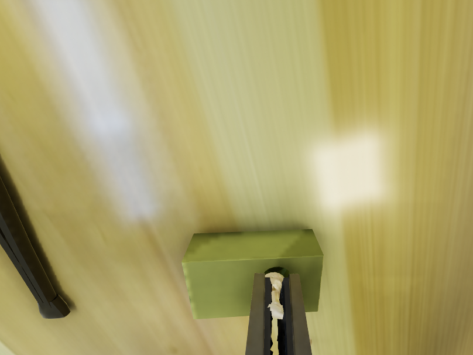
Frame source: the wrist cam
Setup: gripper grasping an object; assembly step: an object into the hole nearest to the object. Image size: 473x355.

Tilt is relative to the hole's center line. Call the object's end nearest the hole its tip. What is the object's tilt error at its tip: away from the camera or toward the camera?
The tip is off by 16° away from the camera.
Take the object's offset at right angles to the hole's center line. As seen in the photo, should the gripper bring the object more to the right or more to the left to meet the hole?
It should bring it more to the right.
